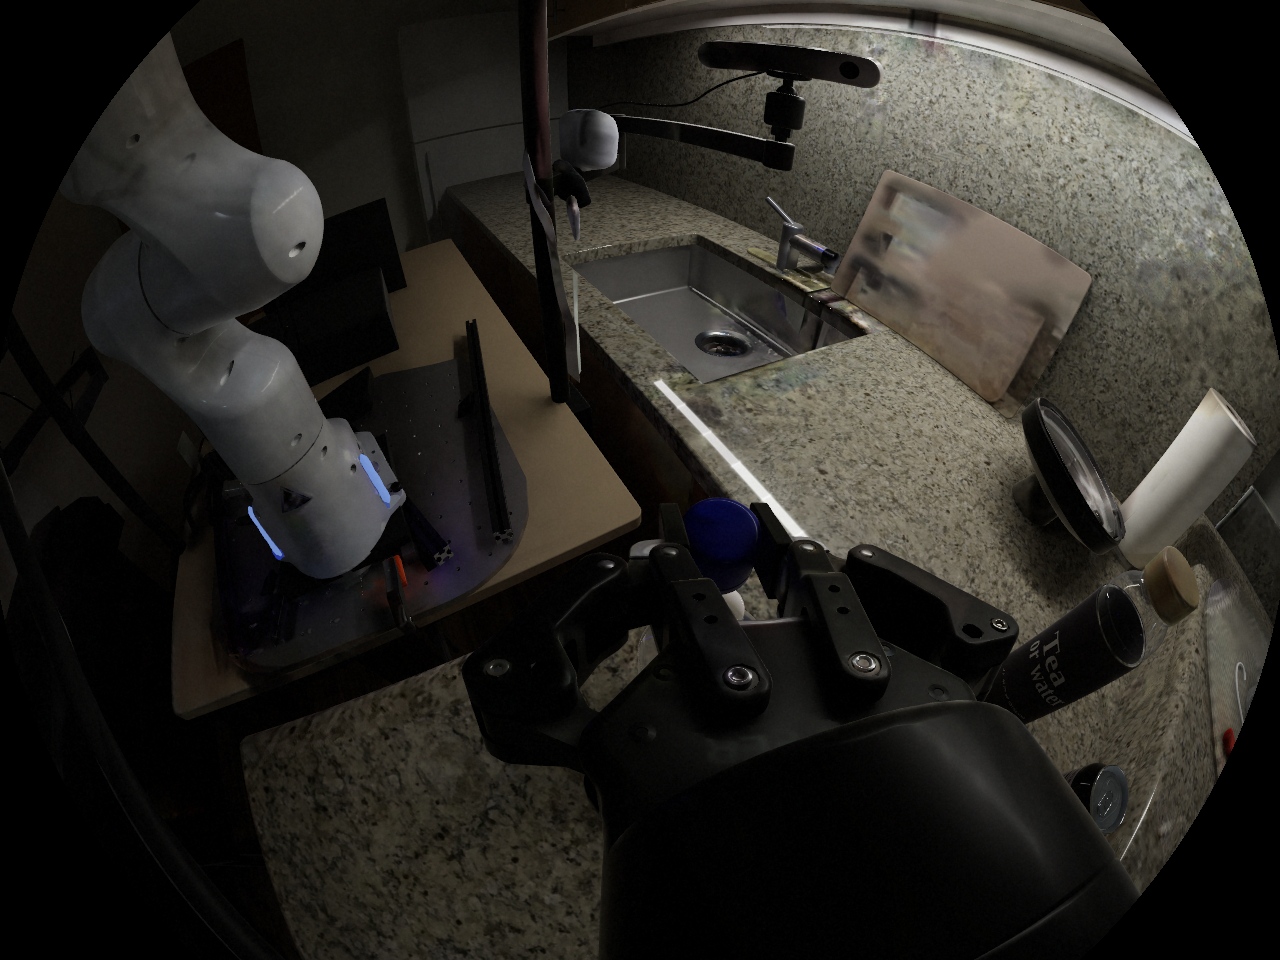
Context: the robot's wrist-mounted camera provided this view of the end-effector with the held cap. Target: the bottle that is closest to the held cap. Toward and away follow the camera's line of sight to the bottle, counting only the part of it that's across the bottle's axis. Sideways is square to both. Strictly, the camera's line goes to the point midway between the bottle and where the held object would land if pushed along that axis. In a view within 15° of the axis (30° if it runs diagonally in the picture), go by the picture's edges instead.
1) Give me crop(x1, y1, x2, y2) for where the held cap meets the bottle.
crop(600, 500, 780, 680)
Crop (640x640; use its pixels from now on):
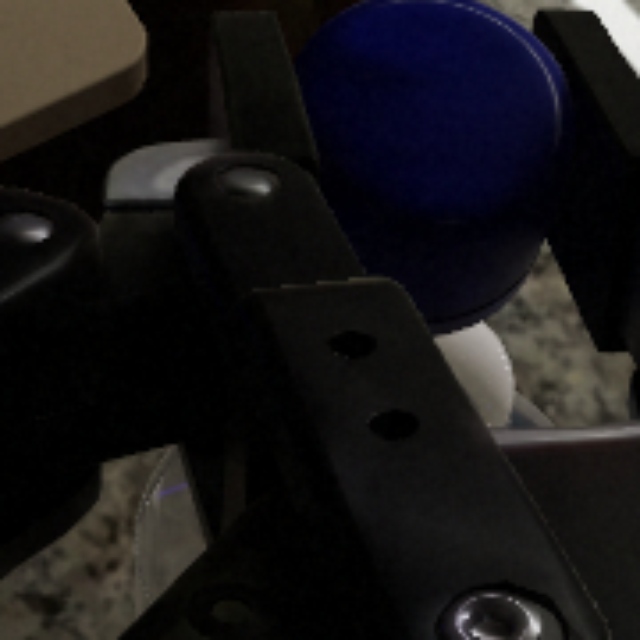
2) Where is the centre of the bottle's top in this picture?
(417, 380)
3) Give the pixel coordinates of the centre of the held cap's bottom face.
(405, 214)
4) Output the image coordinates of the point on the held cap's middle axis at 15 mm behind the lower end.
(423, 142)
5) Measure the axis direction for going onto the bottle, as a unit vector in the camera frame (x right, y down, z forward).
[-0.01, 0.66, 0.76]
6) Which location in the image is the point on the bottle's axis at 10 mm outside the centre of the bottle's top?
(430, 346)
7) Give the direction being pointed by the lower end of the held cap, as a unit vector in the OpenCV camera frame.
[0.01, 0.64, 0.77]
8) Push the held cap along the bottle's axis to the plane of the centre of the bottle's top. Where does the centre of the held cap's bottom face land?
(365, 347)
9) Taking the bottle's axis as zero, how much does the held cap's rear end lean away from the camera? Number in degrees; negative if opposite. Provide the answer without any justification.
-1
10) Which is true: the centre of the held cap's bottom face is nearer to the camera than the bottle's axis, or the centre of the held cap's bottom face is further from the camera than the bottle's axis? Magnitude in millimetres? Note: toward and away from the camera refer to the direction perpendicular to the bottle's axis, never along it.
2 mm further
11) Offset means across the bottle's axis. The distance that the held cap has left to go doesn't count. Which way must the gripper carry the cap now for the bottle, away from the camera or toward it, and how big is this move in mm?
Toward the camera, 2 mm.
